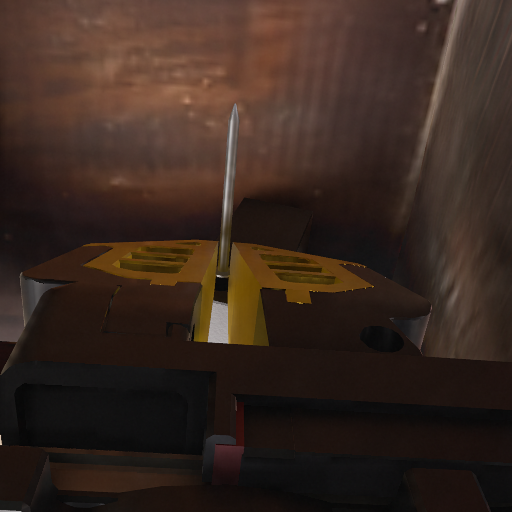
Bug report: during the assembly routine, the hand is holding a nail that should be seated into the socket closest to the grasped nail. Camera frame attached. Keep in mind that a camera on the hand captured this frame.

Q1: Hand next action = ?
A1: Tilt the nail's rear end 6 deg to the near side, pivoting on its leading end. Move the nail 5.6 mm to the far side. Then guide it straight in.
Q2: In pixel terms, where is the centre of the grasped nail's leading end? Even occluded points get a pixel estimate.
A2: x=222, y=272
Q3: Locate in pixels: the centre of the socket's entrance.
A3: x=220, y=284
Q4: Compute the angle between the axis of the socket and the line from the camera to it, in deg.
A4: 55
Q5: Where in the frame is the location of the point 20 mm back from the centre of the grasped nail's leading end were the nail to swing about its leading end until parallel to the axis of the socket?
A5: x=227, y=201
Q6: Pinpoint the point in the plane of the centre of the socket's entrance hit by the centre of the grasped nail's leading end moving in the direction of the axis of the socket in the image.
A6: x=221, y=297
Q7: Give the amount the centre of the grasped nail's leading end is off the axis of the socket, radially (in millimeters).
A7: 5.6
